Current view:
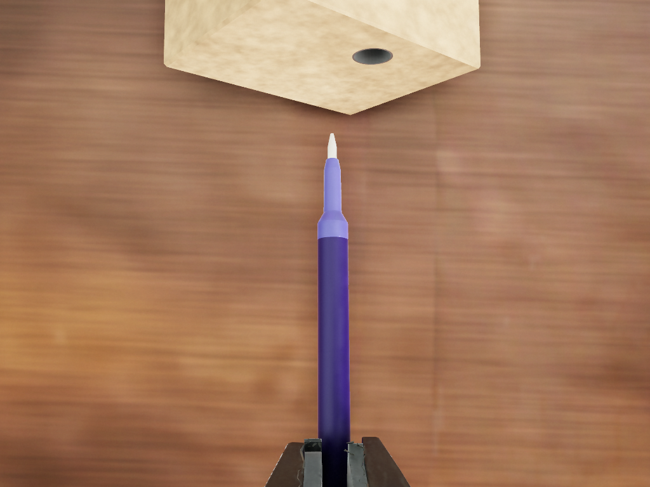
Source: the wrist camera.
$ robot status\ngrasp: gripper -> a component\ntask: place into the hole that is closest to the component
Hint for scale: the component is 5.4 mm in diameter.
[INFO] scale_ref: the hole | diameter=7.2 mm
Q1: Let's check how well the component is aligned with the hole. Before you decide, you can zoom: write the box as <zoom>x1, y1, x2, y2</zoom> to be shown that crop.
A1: <zoom>100, 0, 460, 360</zoom>
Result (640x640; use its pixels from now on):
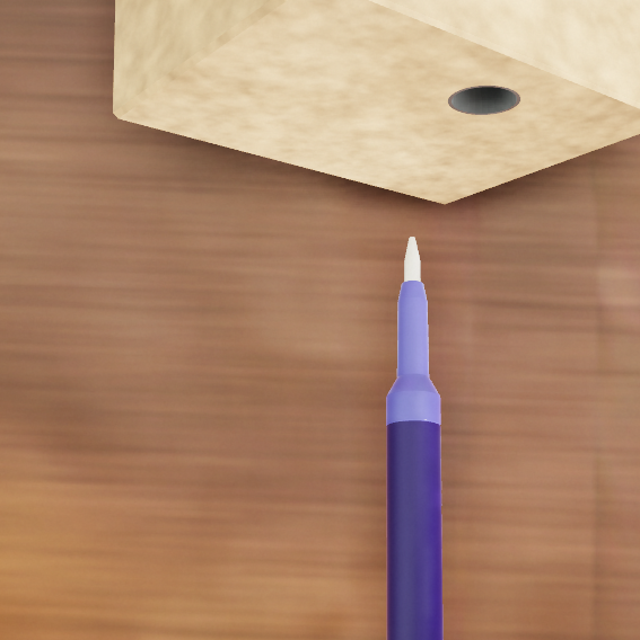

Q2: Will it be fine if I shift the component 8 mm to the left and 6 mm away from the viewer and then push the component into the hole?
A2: No. That move goes the wrong way. Swing the component's rear end 7° away from the viewer, pivoting on its leading end. Shift the component 8 mm to the right and 6 mm away from the viewer. Then slide it straight in.

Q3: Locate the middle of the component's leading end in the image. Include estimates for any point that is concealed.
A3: (412, 237)

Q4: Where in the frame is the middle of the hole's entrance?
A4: (484, 100)

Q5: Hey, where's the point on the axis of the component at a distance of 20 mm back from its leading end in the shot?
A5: (413, 426)

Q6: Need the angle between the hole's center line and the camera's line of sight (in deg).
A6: 67

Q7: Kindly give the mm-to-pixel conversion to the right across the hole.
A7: 9.1

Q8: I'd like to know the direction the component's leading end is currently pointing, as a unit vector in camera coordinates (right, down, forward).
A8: [0.00, -0.97, 0.22]

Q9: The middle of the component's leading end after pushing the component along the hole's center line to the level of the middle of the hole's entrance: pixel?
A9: (411, 78)

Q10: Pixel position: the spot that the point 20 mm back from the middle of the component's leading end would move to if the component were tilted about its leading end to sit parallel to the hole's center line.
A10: (413, 431)
